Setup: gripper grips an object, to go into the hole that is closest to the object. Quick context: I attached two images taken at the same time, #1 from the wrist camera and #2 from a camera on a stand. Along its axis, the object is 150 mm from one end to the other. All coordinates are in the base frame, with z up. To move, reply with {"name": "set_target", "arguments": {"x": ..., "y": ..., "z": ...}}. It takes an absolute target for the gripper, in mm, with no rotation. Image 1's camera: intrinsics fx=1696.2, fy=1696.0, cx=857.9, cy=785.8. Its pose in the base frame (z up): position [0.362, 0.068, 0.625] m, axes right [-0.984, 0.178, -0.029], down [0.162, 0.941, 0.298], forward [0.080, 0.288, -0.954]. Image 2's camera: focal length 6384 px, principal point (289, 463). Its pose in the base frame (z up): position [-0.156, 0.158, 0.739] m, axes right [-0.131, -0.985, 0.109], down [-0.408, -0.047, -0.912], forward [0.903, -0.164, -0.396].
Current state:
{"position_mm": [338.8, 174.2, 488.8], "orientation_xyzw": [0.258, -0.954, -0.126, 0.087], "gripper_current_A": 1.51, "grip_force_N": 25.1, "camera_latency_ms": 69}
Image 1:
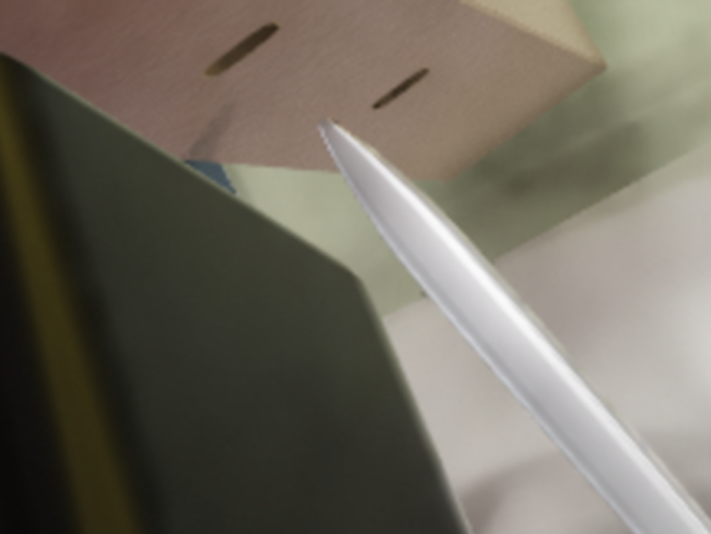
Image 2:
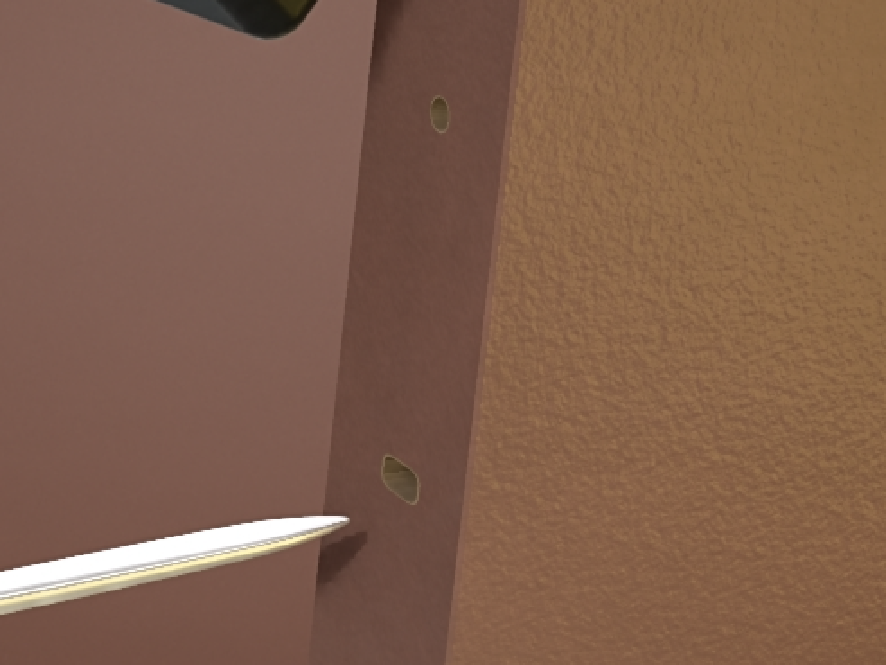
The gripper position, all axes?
[338.8, 174.2, 488.8]
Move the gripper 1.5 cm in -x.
{"name": "set_target", "arguments": {"x": 323.8, "y": 174.2, "z": 488.8}}
